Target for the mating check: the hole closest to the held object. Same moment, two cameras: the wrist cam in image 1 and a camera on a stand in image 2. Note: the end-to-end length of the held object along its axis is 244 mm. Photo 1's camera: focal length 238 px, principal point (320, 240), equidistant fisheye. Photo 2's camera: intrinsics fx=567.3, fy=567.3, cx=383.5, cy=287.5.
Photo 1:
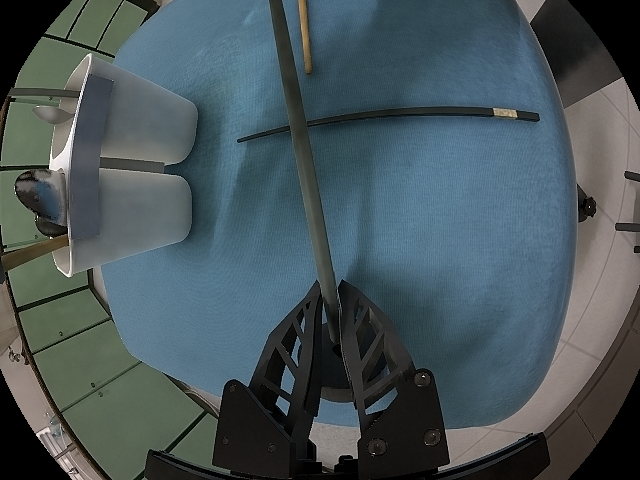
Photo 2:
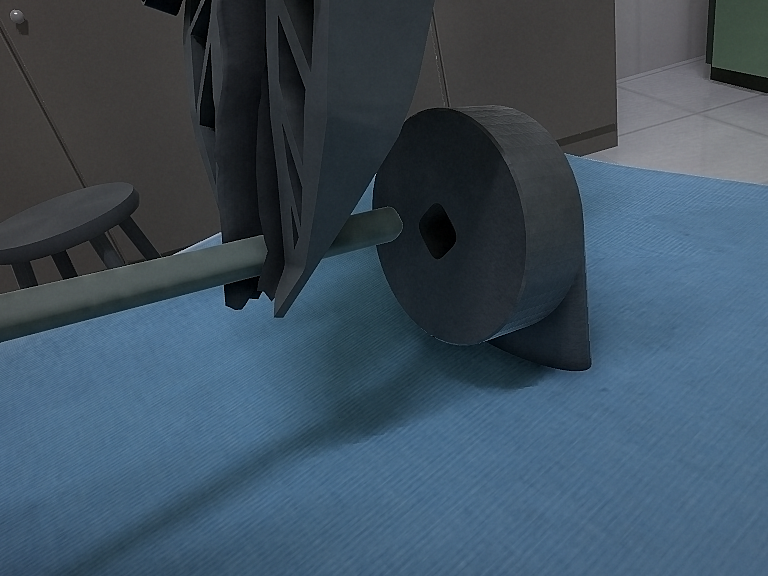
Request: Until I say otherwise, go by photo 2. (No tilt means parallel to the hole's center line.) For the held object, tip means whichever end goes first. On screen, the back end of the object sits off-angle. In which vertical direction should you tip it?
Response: Up
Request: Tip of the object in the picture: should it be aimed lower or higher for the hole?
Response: lower
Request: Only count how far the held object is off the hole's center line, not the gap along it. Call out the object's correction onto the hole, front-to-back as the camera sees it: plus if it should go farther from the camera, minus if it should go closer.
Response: +2 mm
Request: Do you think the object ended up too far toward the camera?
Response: Yes
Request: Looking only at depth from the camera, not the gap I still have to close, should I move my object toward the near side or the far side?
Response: Toward the far side.
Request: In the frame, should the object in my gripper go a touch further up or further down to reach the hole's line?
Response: down
